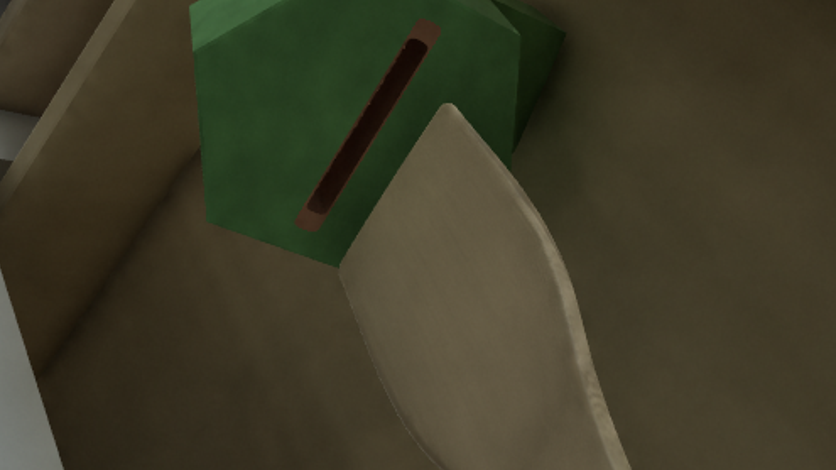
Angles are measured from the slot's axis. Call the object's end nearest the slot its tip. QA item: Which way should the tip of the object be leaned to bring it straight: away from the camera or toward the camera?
The tip should be leaned 6° away from the camera.

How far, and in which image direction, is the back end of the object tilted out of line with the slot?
5° to the right

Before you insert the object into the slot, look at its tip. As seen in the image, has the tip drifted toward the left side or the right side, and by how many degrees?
The left side, 5 degrees

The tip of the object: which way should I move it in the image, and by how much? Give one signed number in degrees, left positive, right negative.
-5°

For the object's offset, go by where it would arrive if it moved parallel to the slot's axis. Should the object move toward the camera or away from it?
toward
